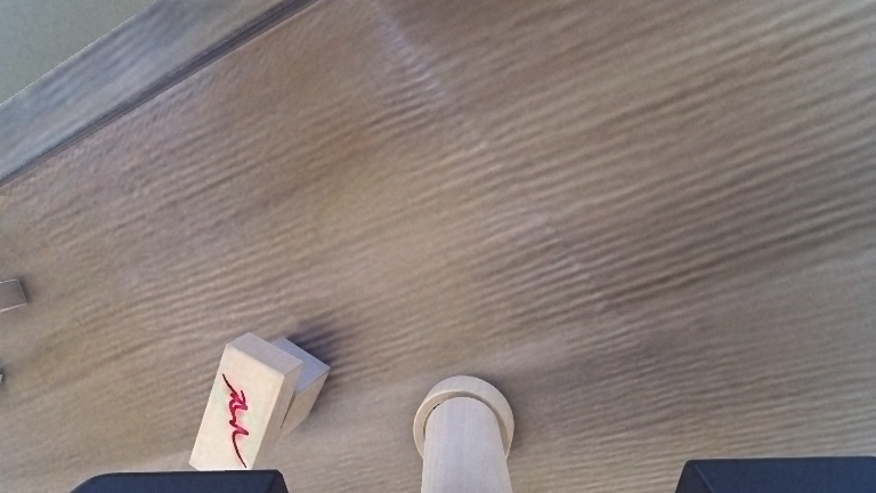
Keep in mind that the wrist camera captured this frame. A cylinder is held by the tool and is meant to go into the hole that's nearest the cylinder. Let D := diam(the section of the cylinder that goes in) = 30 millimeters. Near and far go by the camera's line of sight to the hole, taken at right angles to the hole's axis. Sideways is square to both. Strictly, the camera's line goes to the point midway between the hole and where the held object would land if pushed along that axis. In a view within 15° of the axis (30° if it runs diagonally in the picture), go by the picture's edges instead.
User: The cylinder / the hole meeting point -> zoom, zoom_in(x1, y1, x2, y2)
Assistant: zoom_in(360, 283, 570, 493)
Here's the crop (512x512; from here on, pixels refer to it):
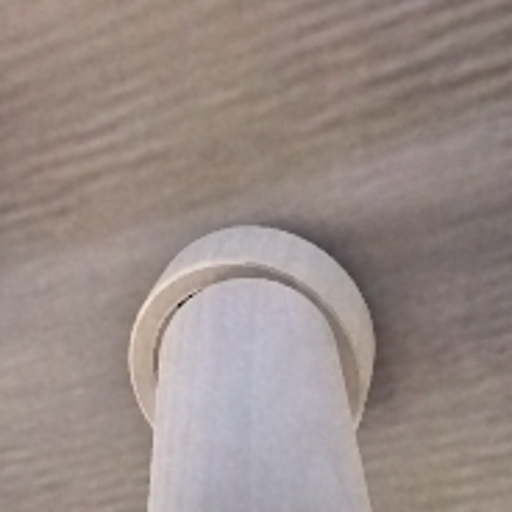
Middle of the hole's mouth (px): (242, 375)
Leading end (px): (248, 361)
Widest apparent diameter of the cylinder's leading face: 179 px
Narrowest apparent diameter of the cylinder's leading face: 164 px
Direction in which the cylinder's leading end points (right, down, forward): [0.02, -0.16, 0.99]
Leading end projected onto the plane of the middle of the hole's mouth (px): (255, 345)
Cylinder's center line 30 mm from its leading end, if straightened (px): (203, 468)
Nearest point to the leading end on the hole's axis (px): (235, 391)
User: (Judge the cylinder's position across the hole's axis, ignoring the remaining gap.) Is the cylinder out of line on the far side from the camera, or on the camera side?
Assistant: On the camera side, 6.2 mm.
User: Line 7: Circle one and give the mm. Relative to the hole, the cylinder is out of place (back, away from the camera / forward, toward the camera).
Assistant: Forward, toward the camera, 6.2 mm
